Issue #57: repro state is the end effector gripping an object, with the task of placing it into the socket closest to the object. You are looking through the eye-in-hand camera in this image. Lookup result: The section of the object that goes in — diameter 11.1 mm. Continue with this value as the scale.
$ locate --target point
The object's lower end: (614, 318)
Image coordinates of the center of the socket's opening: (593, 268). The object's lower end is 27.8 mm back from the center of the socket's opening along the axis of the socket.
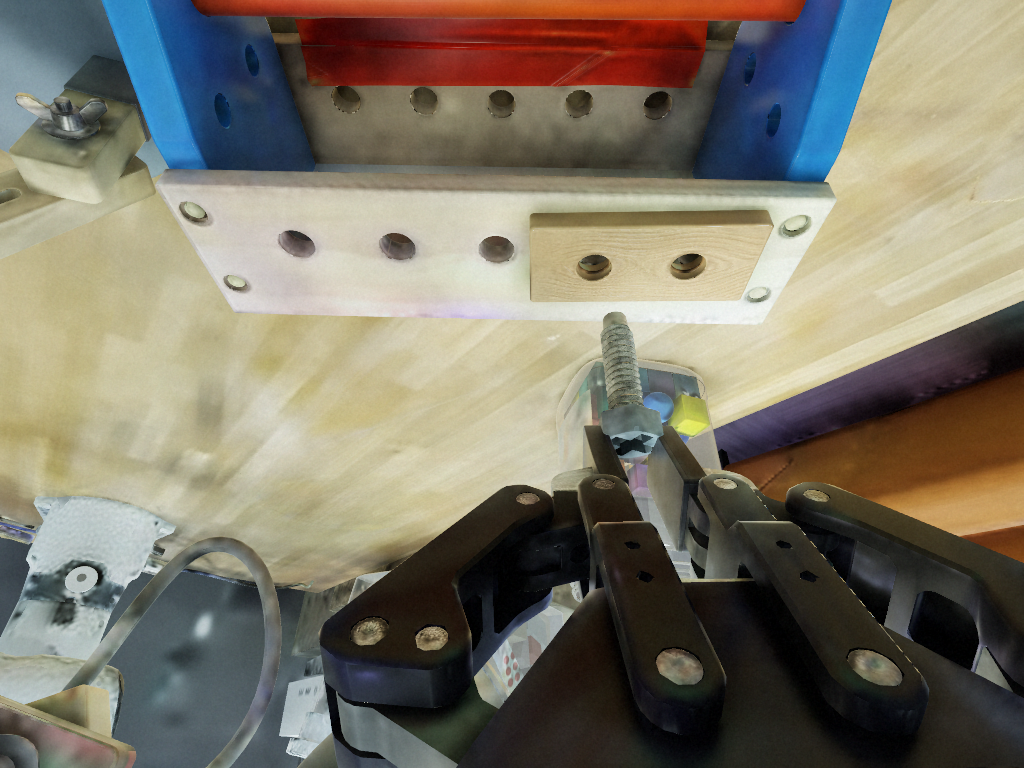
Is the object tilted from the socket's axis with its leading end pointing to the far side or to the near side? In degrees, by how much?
Near side, 1°
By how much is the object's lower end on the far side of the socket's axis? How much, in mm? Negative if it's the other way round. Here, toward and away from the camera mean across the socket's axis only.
-1.4
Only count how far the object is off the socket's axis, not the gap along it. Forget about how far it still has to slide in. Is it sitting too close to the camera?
Yes
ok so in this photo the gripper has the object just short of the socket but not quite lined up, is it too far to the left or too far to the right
too far to the right
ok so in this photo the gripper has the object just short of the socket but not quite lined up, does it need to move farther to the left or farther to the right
farther to the left
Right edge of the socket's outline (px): (611, 265)
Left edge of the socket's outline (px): (576, 270)
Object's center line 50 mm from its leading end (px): (630, 442)
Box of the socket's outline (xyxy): [576, 255, 611, 280]
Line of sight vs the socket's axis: 44°
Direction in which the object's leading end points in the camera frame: [0.00, -0.84, 0.55]
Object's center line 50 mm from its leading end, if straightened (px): (627, 441)
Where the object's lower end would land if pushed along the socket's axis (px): (608, 263)
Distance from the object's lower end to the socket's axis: 5.8 mm
